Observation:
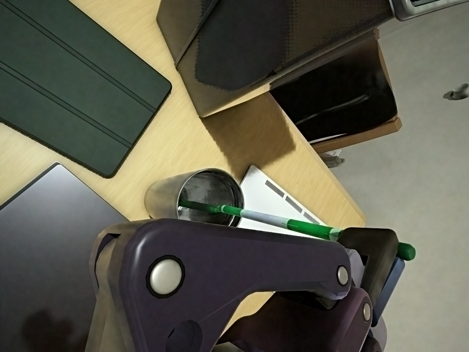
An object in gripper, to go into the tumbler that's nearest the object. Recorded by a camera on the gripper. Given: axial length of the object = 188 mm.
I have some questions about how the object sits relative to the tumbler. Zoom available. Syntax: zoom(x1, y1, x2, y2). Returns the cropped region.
zoom(130, 150, 280, 300)
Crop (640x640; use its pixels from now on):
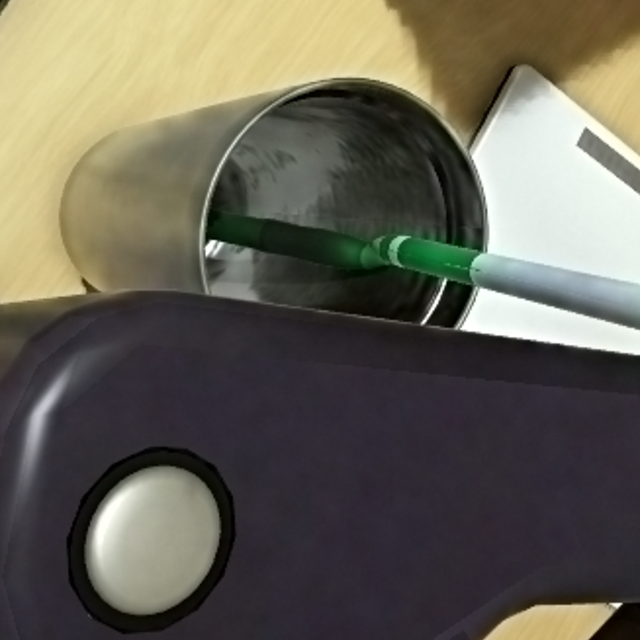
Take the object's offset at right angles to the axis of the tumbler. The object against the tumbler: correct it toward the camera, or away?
toward the camera
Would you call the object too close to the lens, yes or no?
No
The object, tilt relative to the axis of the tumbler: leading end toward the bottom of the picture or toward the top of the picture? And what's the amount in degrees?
2.1° up
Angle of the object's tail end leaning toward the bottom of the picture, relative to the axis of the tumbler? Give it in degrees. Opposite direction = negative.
2.1
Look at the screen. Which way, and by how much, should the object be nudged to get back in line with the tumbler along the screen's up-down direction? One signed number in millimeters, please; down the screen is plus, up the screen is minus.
-1.1 mm
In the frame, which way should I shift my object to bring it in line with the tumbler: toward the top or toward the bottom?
top
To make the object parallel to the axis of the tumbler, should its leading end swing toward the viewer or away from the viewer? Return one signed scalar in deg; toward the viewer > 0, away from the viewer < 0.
2.6
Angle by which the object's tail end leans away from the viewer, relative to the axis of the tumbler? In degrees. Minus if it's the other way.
-2.6
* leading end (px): (372, 243)
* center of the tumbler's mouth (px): (355, 237)
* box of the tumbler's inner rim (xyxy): [205, 84, 483, 392]
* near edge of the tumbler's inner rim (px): (206, 216)
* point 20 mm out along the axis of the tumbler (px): (392, 242)
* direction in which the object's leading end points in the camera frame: [-0.47, 0.02, 0.88]
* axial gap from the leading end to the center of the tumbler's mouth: 2.2 mm
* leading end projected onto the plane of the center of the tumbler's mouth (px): (368, 243)
